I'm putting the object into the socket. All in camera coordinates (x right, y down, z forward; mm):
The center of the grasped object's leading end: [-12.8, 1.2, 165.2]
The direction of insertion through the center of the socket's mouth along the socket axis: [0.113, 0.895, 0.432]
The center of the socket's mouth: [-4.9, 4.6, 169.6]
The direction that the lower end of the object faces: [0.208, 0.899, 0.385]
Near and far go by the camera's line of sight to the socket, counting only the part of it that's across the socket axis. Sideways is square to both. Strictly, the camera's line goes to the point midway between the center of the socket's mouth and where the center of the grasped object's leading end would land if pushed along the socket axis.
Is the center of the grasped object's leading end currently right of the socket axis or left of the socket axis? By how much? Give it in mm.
7.5 mm left
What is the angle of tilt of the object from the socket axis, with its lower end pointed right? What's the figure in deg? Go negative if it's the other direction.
5
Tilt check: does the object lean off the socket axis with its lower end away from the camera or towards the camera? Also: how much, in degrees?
3 deg towards
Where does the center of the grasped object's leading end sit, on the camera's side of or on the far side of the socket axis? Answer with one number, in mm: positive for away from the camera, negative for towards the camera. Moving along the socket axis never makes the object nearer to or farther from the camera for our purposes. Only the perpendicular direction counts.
-1.6
